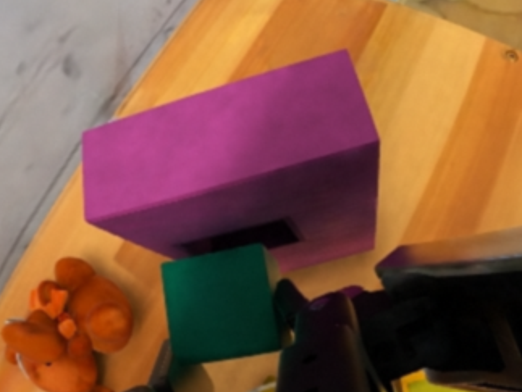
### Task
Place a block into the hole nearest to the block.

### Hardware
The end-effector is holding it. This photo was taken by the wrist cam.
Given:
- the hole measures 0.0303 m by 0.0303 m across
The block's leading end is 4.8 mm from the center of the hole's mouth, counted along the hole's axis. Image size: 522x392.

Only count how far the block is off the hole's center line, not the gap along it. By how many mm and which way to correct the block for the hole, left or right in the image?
7.3 mm right
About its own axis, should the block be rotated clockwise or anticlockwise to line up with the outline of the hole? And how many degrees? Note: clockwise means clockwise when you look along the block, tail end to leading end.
Anticlockwise, 3°
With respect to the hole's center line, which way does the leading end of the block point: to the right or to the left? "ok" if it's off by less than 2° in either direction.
ok
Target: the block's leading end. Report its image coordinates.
[223, 262]
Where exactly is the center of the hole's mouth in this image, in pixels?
[244, 243]
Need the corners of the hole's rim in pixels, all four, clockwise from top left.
[179, 244], [283, 219], [300, 241], [214, 261]
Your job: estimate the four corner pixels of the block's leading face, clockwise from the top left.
[159, 262], [261, 241], [277, 260], [193, 277]
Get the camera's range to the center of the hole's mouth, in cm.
13.8 cm
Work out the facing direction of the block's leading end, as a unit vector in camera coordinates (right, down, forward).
[-0.16, -0.88, 0.44]
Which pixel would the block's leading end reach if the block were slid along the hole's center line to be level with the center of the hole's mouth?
[220, 247]
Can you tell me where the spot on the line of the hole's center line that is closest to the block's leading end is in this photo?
[247, 258]
